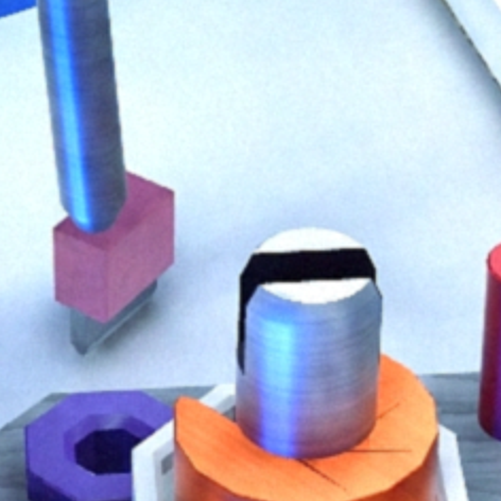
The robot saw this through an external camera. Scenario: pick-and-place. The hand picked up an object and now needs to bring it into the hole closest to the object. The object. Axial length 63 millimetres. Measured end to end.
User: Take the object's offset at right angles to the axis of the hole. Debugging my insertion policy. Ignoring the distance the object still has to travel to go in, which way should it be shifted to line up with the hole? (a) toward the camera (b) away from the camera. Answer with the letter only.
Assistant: a
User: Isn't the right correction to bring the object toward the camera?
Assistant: Yes
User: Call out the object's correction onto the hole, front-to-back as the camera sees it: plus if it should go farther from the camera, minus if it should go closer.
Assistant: -2.4 mm
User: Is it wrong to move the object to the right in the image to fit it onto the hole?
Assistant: No
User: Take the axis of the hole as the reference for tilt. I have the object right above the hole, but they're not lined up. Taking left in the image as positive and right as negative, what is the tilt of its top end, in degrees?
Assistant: 3.8°
